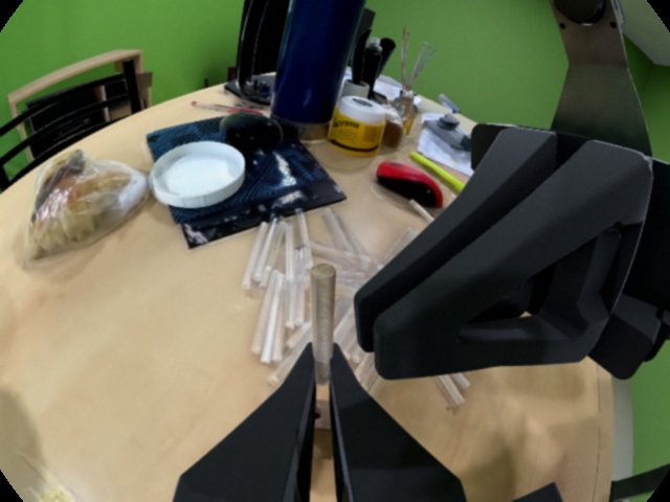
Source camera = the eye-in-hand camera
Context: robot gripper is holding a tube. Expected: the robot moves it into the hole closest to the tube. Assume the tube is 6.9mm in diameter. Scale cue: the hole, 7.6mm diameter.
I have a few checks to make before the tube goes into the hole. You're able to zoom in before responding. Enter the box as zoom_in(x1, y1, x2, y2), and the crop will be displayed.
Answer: zoom_in(250, 290, 400, 440)
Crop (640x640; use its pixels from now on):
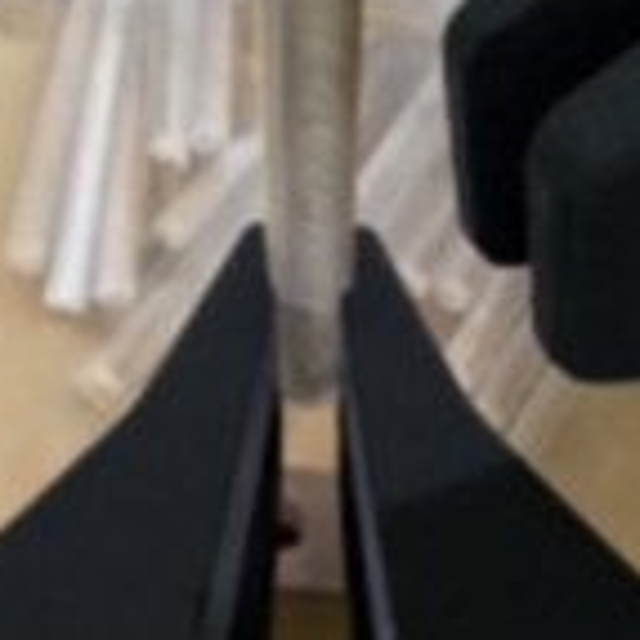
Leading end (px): x=311, y=379
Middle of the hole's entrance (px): x=273, y=523
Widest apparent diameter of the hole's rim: 70 px
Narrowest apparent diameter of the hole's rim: 55 px
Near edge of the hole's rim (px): x=271, y=551
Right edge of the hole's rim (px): x=308, y=525
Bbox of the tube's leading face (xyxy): [274, 349, 349, 410]
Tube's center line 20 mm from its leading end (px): x=311, y=253
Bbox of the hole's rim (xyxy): [238, 496, 308, 551]
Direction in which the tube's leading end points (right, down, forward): [-0.03, 0.84, 0.54]
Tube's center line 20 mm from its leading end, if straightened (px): x=325, y=223
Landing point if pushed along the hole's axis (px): x=298, y=539
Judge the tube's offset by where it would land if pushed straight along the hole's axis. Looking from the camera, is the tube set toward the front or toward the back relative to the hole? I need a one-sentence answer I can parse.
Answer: It is set toward the front.
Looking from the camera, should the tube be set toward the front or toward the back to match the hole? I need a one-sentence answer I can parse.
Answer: It should be set toward the back.
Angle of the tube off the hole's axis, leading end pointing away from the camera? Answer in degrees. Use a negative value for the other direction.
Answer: 10
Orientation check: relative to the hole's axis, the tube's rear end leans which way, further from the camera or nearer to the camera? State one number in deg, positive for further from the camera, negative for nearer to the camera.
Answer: -10
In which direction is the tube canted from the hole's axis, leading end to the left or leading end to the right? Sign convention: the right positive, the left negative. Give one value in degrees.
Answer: 3
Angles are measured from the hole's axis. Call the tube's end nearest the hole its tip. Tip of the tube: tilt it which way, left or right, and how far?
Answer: 3° to the left
